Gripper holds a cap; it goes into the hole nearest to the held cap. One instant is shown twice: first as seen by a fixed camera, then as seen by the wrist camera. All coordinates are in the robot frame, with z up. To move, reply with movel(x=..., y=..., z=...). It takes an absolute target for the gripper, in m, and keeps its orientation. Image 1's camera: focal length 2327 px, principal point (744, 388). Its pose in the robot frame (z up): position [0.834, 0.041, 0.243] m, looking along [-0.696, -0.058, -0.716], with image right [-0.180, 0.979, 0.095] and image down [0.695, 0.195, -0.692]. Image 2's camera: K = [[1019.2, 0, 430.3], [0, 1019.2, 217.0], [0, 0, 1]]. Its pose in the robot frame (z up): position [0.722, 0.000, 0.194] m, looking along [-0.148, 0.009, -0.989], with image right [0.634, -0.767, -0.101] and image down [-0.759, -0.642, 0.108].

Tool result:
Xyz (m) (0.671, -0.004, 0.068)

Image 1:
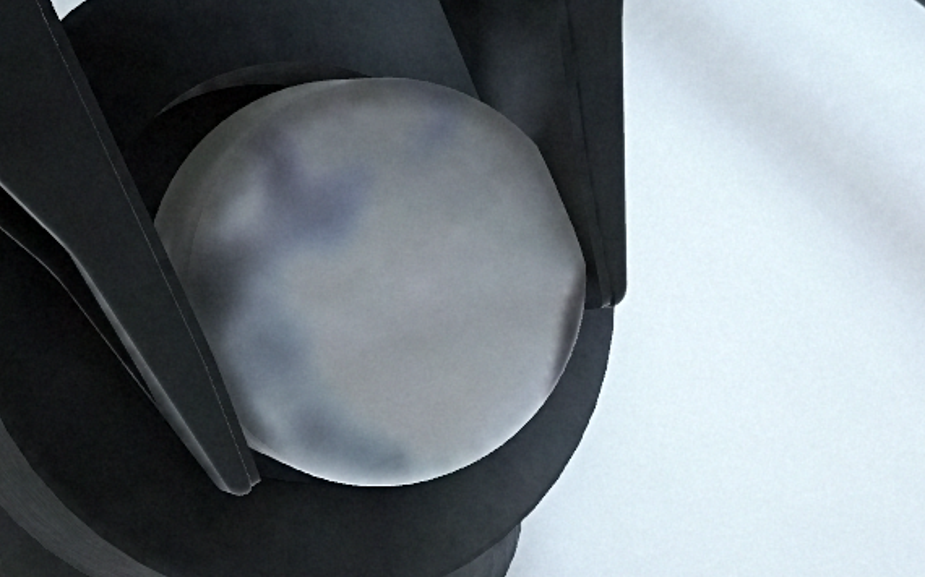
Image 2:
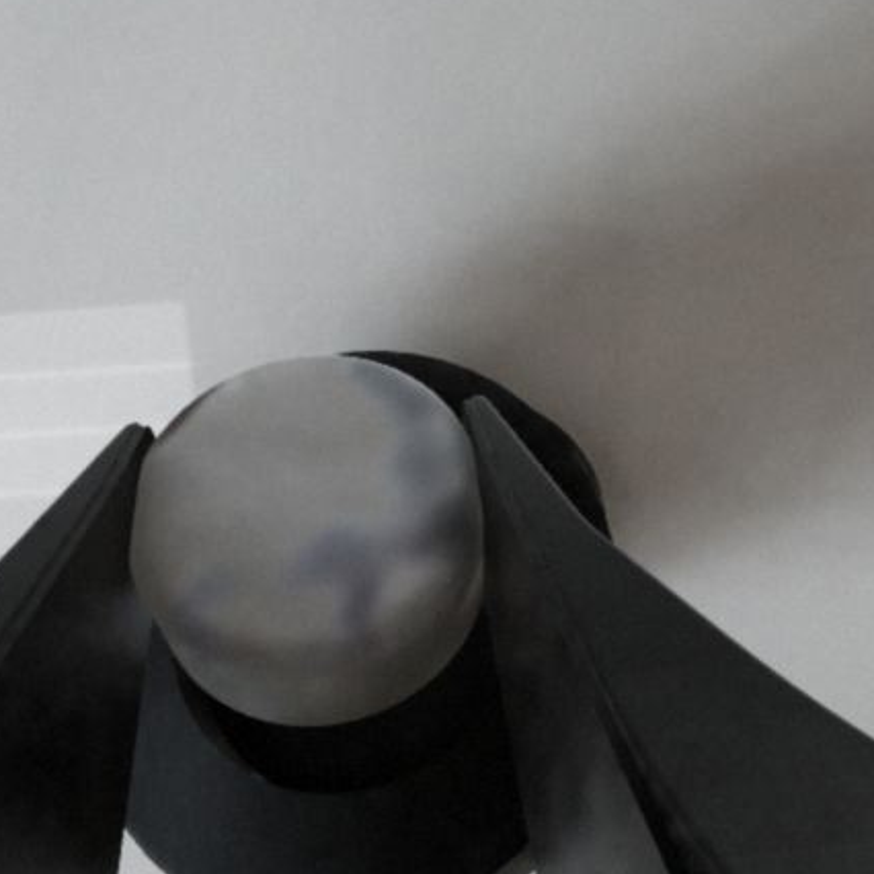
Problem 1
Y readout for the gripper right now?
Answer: -0.004
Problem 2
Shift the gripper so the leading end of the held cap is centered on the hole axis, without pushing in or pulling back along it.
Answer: movel(x=0.670, y=-0.005, z=0.069)
